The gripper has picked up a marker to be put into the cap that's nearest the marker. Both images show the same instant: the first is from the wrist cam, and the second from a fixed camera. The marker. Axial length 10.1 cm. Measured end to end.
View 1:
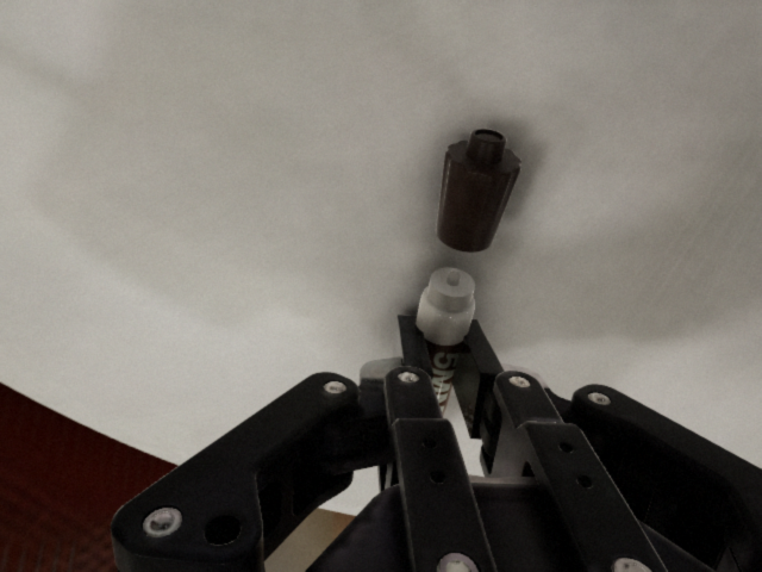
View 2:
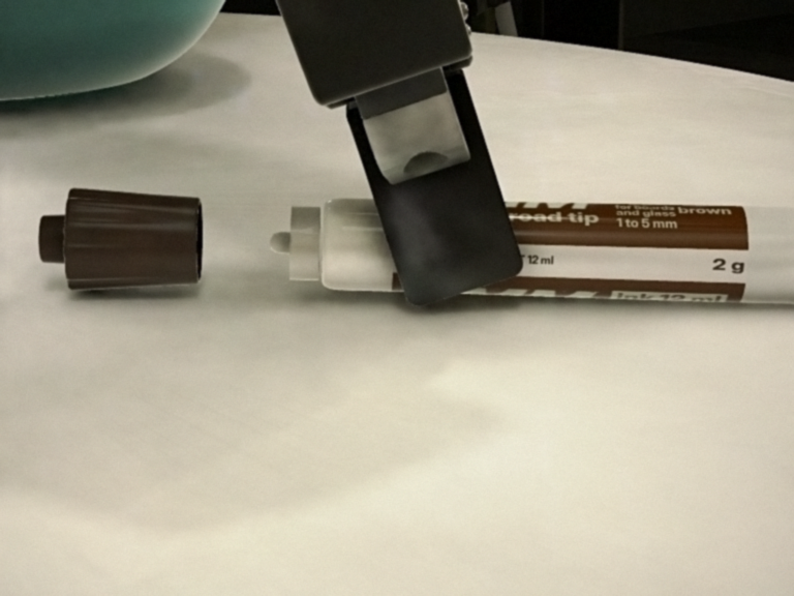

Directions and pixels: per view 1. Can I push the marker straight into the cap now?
Yes. It's lined up and straight, so guide it straight in.

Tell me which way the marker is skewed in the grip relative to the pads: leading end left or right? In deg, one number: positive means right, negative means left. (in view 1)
0

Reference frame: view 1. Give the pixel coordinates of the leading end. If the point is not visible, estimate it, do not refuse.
(455, 271)

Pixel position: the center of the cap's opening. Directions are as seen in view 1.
(464, 235)

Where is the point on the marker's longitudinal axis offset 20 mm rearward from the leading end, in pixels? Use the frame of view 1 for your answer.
(443, 320)

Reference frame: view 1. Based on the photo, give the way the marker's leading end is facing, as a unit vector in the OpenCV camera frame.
[0.09, -0.75, -0.65]

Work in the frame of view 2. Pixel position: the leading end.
(269, 242)

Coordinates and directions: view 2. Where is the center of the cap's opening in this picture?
(199, 241)

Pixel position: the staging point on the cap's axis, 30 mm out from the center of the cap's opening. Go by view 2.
(363, 243)

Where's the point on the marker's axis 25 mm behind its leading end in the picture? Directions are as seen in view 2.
(406, 245)

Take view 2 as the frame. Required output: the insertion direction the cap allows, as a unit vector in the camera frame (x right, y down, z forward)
[-1.00, -0.01, -0.02]

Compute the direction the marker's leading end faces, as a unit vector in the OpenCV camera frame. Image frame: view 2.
[-1.00, -0.02, -0.03]

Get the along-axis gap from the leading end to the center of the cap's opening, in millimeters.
12.7

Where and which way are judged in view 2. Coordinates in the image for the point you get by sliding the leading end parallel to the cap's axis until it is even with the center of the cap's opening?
(199, 241)

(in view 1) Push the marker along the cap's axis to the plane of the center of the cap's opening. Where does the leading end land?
(464, 235)

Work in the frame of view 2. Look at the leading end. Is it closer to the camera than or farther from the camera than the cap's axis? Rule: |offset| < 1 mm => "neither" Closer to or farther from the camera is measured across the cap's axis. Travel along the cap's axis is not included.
neither
